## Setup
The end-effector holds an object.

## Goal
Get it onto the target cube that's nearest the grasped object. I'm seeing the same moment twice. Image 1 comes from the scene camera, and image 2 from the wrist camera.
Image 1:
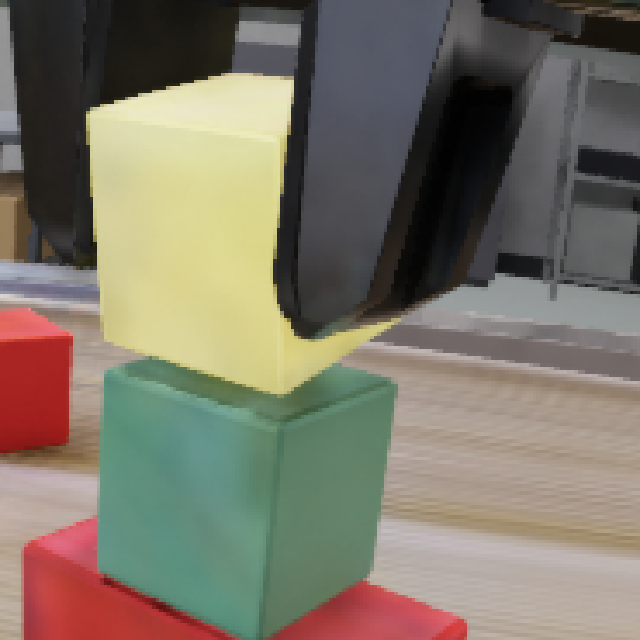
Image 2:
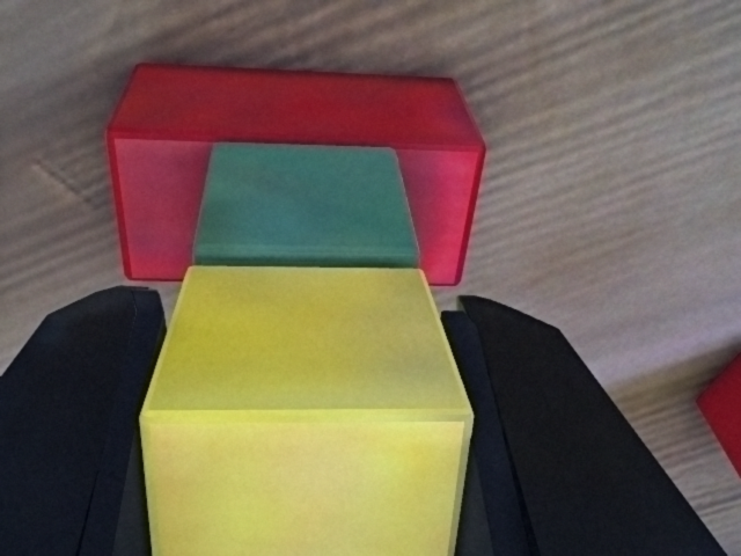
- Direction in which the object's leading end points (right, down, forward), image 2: [-0.08, -0.43, 0.90]
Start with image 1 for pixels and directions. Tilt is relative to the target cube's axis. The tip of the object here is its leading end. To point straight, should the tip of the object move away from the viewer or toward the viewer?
toward
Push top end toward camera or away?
away
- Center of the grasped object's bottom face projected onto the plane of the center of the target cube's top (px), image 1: (252, 373)
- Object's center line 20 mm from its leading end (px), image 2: (306, 466)
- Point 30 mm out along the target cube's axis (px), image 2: (309, 529)
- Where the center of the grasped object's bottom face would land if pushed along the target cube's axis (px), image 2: (305, 336)
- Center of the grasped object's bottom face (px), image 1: (256, 330)
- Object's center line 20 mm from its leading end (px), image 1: (253, 183)
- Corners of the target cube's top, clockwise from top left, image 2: (189, 249), (423, 252), (400, 413), (203, 415)
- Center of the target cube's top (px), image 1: (254, 372)
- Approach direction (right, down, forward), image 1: [-0.10, 0.94, 0.31]
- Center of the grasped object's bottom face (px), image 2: (305, 365)
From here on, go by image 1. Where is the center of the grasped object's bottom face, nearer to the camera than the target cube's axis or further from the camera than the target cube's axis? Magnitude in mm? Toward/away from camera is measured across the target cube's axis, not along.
0.6 mm nearer
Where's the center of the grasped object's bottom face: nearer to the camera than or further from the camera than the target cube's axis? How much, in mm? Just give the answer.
0.6 mm nearer
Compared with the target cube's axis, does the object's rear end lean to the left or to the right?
Left
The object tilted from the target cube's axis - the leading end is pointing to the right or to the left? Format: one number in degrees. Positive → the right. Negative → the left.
+6
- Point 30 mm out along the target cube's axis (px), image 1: (276, 146)
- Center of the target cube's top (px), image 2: (305, 339)
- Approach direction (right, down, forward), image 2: [-0.08, -0.60, 0.80]
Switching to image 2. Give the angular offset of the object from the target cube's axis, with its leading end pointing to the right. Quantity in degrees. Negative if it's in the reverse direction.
0
